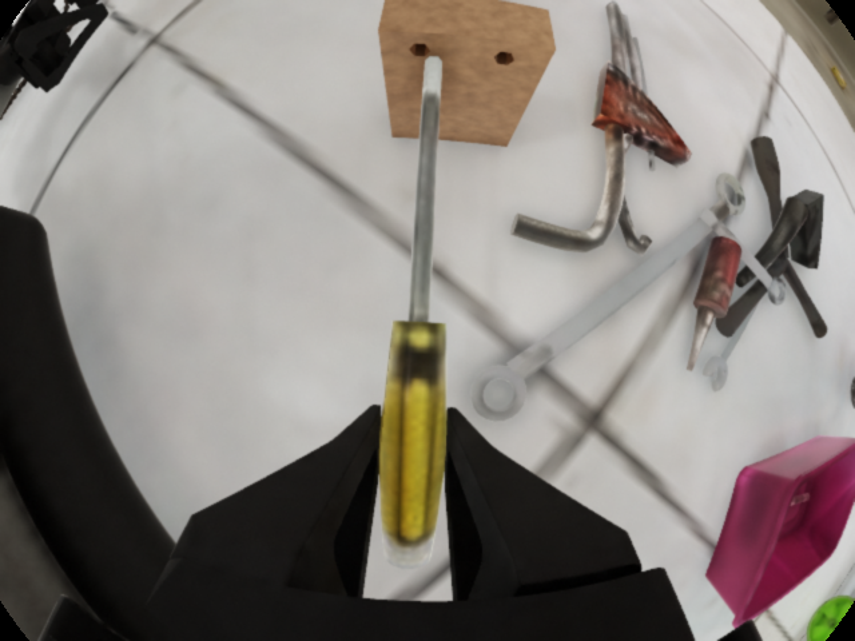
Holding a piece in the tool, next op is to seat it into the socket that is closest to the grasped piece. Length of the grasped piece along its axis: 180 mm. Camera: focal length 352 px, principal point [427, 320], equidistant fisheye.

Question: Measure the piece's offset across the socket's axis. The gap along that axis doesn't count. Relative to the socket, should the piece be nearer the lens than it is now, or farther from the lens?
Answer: Nearer

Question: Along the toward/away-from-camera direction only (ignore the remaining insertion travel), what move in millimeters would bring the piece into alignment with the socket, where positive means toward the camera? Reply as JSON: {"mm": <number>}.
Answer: {"mm": 4}

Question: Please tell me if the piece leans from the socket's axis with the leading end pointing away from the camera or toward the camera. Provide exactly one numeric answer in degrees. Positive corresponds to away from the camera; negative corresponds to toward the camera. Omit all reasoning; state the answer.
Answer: +1.1

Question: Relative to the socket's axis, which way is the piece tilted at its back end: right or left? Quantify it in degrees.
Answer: 0.2 deg right
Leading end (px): [433, 60]
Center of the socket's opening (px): [419, 50]
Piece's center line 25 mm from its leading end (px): [430, 110]
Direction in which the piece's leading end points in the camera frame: [0.06, -1.00, 0.03]
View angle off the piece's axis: 45.9 deg
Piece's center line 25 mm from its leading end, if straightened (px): [429, 111]
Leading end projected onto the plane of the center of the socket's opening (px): [433, 57]
